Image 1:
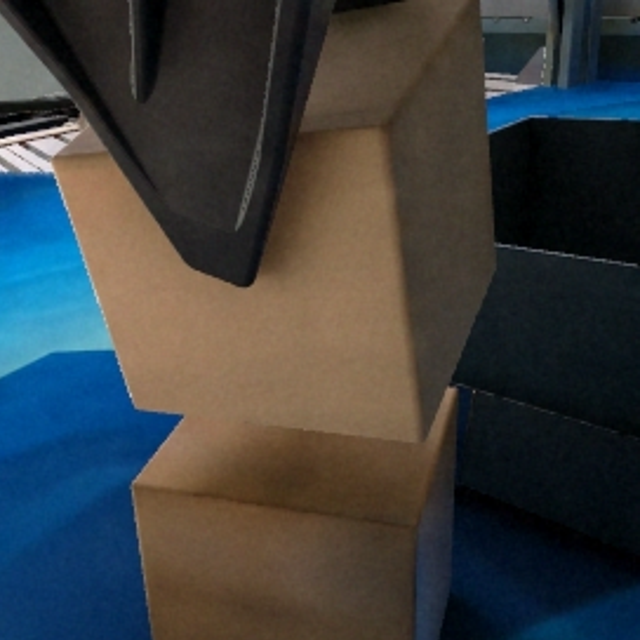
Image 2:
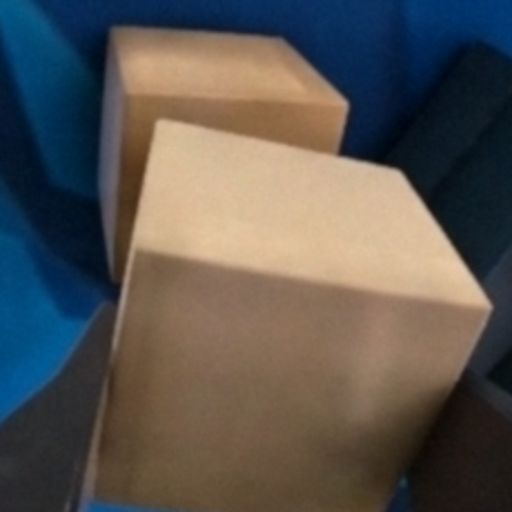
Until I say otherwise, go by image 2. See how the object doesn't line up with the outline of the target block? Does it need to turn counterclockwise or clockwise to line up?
counterclockwise
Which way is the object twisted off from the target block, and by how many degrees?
Clockwise, 6°
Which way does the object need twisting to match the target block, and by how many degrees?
Counterclockwise, 6°
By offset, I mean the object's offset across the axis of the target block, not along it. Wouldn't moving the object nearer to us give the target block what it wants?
Yes
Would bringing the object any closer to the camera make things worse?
No
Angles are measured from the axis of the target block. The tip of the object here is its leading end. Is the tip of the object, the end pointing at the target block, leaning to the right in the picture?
Yes
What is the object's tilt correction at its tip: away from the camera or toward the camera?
The tip needs 10° toward the camera.
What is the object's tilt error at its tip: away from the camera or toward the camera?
The tip is off by 10° away from the camera.
